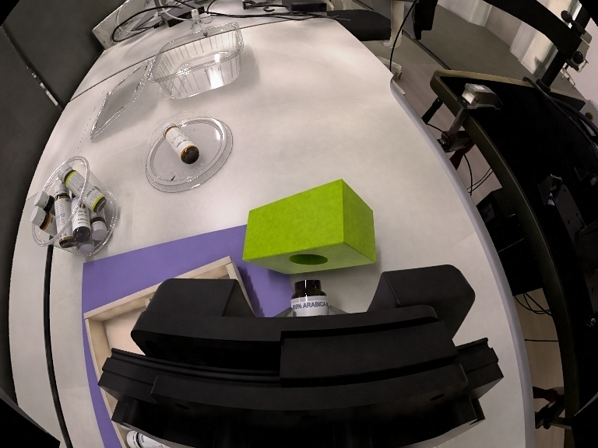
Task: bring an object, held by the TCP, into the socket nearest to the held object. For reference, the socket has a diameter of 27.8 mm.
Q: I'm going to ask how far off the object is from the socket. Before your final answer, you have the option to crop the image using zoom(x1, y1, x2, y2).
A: zoom(270, 240, 380, 350)
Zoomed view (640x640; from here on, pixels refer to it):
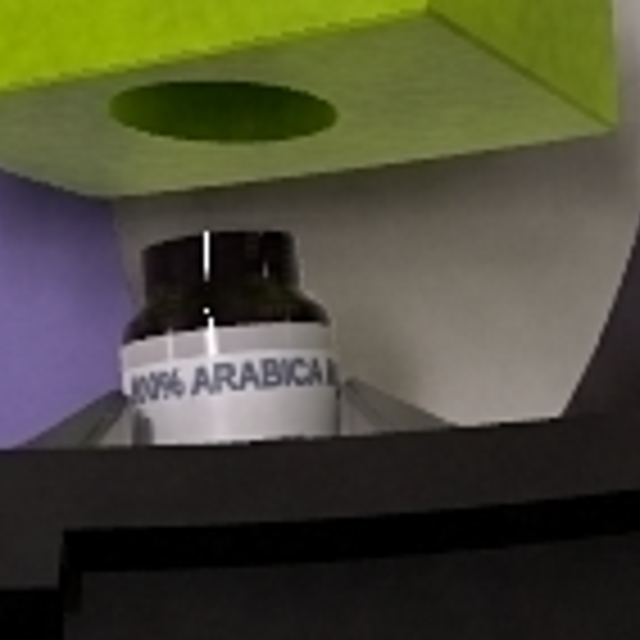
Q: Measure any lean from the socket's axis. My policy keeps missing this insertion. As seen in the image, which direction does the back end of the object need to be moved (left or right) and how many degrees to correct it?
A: Left, 8 degrees
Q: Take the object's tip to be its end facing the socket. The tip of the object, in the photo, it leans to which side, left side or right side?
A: left
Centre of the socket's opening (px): (222, 114)
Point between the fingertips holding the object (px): (226, 415)
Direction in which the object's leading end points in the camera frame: [-0.08, -0.90, 0.42]
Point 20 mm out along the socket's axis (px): (215, 279)
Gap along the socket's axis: 16.6 mm
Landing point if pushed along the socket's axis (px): (224, 109)
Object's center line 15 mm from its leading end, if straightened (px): (212, 377)
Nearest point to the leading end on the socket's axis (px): (216, 251)
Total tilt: 8°
